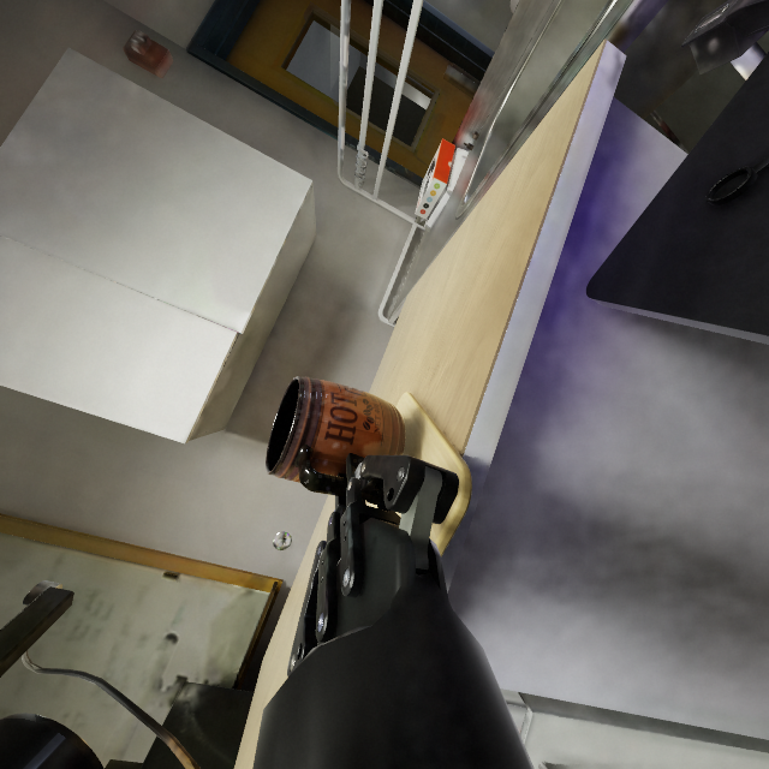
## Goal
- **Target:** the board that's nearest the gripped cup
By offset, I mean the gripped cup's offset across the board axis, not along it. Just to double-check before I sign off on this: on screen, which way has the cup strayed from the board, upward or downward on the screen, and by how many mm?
Upward, 23.5 mm
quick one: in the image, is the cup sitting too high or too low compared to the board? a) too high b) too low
a
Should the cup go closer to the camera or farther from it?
Farther
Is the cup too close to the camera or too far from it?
Too close
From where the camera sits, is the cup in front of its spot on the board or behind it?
in front
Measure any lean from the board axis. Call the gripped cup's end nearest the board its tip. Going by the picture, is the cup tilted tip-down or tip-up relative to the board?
tip-up
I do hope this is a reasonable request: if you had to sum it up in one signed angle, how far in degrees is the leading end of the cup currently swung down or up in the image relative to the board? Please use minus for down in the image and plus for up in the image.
+6°
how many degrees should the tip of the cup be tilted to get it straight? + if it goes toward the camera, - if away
+20°
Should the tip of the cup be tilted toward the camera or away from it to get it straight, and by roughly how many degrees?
Toward the camera, 20°
